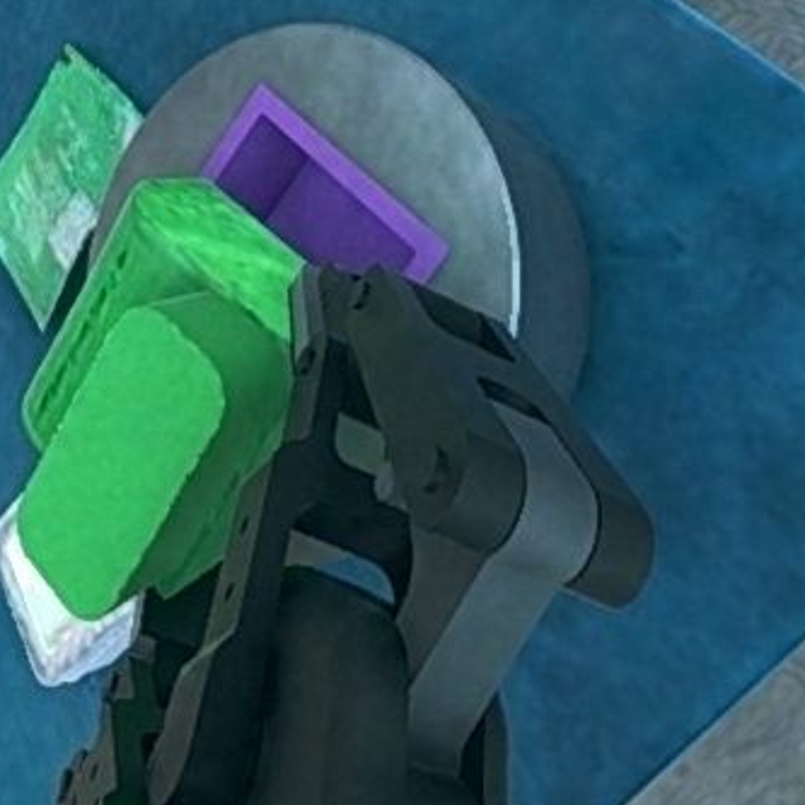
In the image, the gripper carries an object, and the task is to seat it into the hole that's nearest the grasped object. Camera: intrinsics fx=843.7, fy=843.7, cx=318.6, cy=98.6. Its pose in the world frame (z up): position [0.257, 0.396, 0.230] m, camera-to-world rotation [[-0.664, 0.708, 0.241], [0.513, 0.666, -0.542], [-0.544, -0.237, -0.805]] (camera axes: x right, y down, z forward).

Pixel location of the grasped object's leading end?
[232, 348]

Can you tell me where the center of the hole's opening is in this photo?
[266, 272]

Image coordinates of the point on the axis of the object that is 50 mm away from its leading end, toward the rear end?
[93, 395]

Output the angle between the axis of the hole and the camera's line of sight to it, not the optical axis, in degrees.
37°

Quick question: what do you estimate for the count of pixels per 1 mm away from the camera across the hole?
2.9

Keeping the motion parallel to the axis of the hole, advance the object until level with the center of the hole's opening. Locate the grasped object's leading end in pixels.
[270, 348]

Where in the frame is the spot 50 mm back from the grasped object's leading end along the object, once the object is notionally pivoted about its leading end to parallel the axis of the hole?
[82, 349]

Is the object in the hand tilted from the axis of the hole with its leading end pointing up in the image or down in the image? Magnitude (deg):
Up, 10°

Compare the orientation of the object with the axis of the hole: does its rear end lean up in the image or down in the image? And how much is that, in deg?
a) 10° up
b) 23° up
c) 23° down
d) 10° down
d

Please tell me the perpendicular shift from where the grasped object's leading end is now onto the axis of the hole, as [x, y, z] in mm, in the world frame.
[-11.2, -17.4, 0.0]

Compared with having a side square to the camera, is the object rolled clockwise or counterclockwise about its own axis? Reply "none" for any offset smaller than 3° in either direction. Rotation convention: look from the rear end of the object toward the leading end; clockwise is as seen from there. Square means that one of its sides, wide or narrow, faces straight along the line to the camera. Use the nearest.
Counterclockwise

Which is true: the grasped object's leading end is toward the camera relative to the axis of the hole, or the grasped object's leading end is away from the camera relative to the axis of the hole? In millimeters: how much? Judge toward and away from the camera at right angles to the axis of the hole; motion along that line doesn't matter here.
Toward, 3 mm

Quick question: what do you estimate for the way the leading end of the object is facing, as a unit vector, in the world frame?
[-0.06, -0.18, -0.98]

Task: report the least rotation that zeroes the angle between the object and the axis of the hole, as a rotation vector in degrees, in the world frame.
[11, -4, 0]

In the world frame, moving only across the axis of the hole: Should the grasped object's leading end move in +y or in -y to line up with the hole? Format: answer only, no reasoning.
-y

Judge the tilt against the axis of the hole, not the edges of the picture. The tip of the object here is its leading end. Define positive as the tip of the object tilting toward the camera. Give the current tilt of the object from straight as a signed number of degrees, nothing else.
-4

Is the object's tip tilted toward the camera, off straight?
No.

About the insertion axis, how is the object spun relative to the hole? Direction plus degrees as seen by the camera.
CCW 2°

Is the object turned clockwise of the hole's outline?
No.

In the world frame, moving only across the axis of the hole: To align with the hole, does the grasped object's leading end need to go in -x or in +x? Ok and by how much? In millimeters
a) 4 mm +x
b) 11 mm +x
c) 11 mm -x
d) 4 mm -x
c

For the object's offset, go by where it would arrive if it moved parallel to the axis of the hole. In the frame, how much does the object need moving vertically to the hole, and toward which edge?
20 mm, toward the top edge

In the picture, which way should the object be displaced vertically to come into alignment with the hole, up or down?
Up
